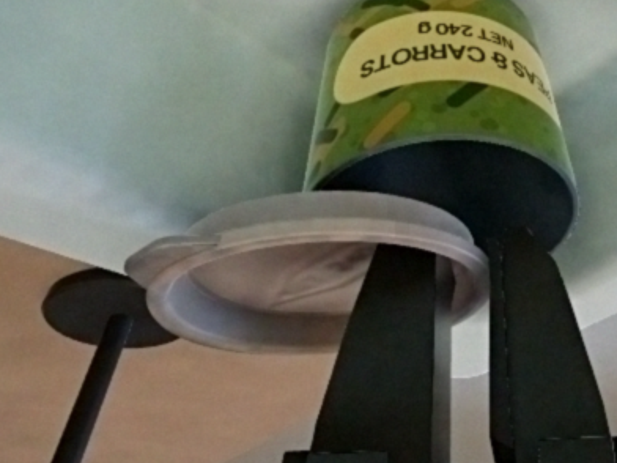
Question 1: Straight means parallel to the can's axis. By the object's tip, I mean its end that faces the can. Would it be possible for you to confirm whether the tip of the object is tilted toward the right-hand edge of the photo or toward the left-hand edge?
It is tilted toward the left-hand edge.
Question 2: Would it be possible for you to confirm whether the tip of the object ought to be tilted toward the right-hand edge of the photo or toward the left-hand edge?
It ought to be tilted toward the right-hand edge.
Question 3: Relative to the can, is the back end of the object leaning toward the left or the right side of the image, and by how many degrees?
Toward the right side, 1.7 degrees
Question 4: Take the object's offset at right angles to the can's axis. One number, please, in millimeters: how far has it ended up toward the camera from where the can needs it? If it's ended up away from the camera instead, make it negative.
+2.7 mm
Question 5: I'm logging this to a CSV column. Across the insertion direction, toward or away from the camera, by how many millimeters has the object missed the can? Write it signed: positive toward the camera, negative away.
2.7
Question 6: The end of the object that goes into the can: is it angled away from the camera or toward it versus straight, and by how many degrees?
Toward the camera, 7.8°
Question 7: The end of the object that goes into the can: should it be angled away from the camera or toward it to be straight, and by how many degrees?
Away from the camera, 7.8°
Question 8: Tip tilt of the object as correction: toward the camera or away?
As correction, the tip should be tilted 7.8° away from the camera.
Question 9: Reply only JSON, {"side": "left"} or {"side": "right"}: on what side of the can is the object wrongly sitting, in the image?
{"side": "left"}
